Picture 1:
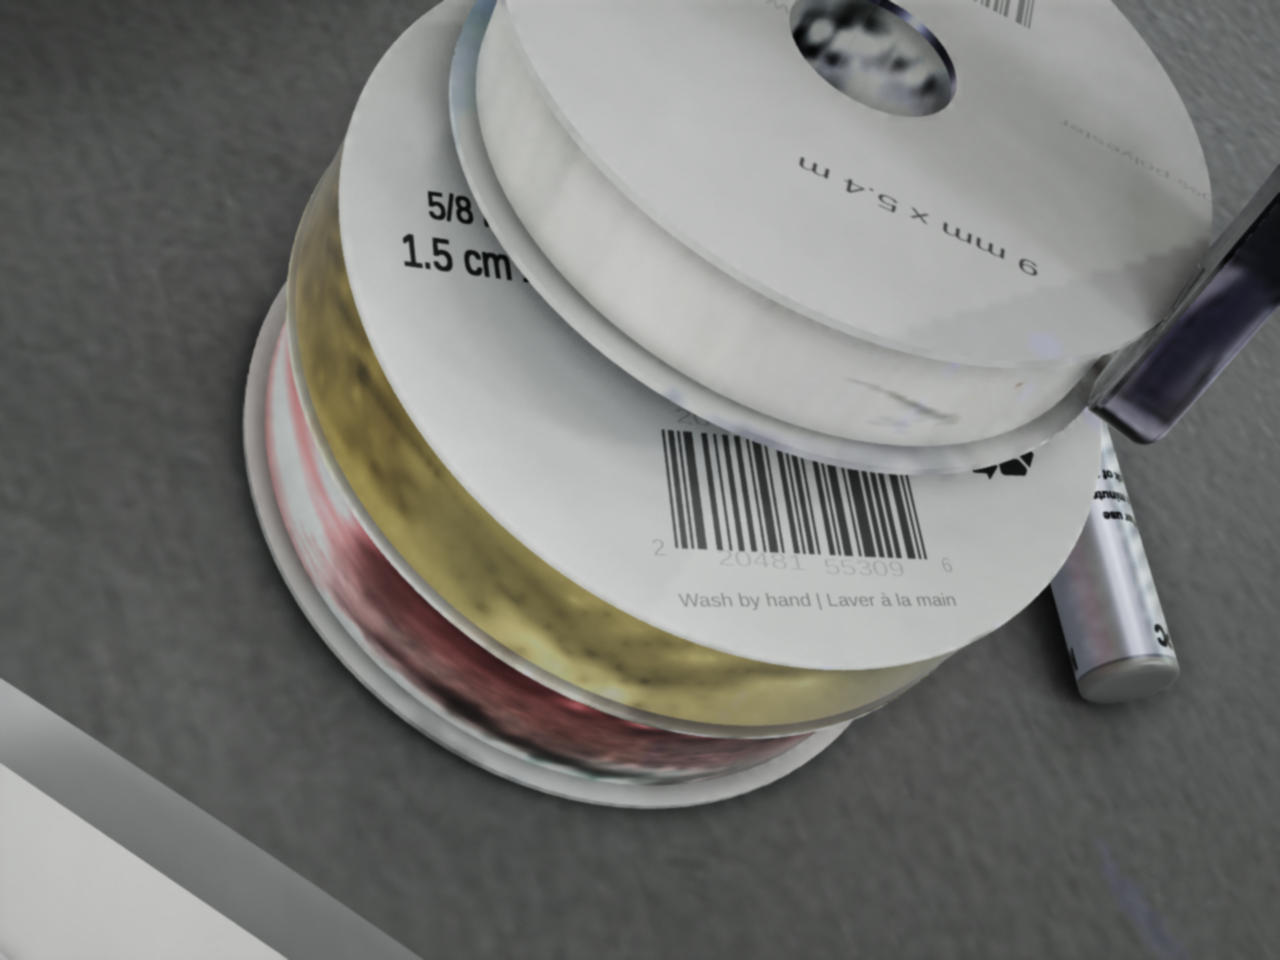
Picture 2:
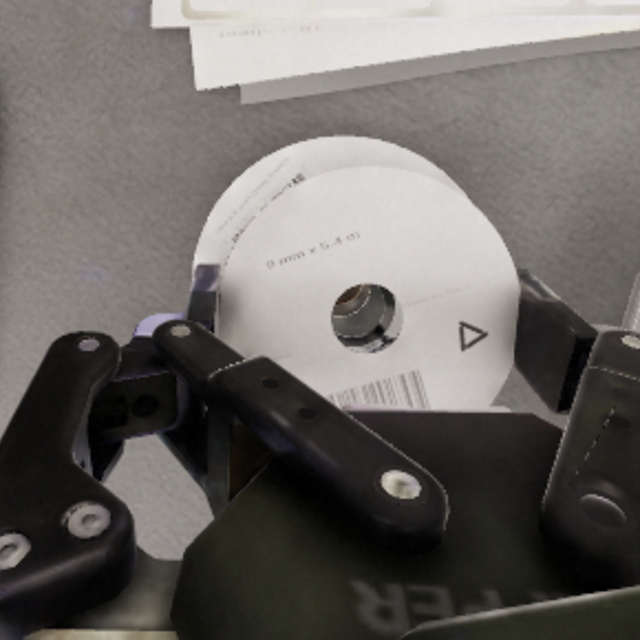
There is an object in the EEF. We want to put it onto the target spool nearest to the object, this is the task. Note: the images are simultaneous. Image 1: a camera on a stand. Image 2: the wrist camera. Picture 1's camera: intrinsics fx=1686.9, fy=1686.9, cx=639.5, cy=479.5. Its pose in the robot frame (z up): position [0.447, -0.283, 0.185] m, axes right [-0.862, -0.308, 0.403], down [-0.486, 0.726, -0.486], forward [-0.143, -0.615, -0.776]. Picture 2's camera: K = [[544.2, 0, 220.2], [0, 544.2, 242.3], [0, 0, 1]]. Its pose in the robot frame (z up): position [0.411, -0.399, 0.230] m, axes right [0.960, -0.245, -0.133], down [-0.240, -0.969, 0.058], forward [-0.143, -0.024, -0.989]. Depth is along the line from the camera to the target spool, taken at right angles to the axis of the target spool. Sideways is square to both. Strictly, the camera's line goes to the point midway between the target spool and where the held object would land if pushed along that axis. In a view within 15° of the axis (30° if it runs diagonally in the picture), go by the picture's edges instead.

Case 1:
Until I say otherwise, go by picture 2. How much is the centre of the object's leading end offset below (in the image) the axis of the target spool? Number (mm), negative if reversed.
+4

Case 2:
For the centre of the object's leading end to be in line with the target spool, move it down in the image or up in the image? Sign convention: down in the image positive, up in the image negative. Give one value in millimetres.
-4

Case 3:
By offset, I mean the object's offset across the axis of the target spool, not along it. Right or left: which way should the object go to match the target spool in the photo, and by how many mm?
Left, 3 mm

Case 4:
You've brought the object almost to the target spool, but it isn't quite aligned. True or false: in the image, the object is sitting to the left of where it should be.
False

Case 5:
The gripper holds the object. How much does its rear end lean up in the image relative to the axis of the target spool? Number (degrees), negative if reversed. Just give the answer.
-2

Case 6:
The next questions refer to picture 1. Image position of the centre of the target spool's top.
[753, 276]

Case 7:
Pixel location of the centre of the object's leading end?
[799, 177]

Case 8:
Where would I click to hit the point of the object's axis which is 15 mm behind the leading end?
[858, 79]

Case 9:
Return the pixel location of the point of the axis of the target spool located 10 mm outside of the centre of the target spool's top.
[793, 225]

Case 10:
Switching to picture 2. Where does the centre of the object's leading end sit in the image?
[352, 305]

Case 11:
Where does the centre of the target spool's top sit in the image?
[339, 287]

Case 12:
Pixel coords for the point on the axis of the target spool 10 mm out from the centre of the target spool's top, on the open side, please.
[341, 291]

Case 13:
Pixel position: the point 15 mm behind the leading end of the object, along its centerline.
[363, 317]

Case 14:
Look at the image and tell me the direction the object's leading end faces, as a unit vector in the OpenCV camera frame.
[0.04, -0.10, 0.99]

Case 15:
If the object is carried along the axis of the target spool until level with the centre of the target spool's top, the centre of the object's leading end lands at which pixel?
[348, 299]

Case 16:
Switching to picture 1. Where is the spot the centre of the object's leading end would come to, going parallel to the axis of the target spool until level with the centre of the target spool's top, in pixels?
[749, 242]

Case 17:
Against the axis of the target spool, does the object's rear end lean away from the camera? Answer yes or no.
yes

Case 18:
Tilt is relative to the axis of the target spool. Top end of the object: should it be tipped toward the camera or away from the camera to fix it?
toward

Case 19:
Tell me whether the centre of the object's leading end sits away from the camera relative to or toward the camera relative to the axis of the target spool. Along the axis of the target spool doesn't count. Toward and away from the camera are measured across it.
away

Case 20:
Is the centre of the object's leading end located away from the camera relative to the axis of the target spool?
yes

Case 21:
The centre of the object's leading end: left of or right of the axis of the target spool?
left

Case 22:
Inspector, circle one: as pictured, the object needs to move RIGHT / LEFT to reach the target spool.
Right

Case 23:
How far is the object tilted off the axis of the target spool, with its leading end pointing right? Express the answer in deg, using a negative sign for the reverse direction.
+5
